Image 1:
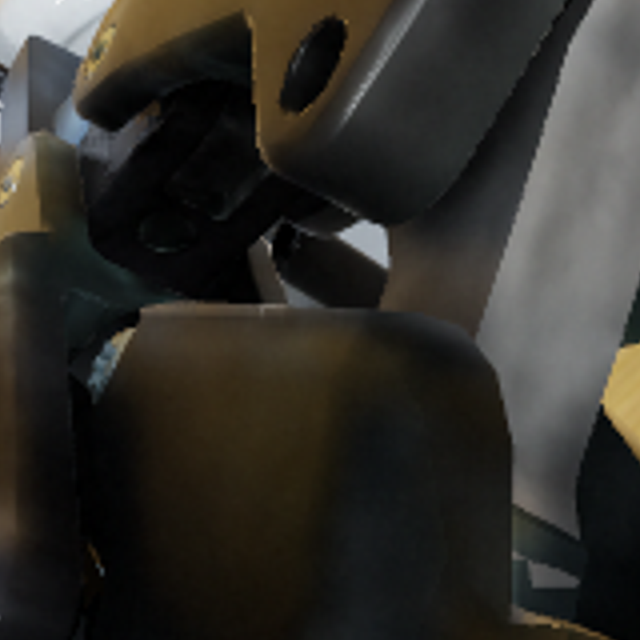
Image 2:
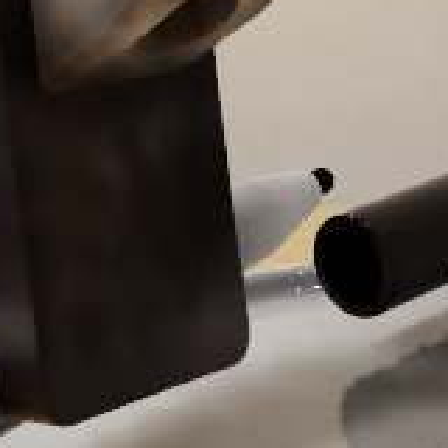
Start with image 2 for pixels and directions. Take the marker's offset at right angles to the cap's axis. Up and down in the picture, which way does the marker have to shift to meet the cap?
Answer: Down

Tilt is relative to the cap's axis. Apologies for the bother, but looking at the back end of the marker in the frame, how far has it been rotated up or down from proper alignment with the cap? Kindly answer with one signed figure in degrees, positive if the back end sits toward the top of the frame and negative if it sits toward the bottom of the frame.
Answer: -6°
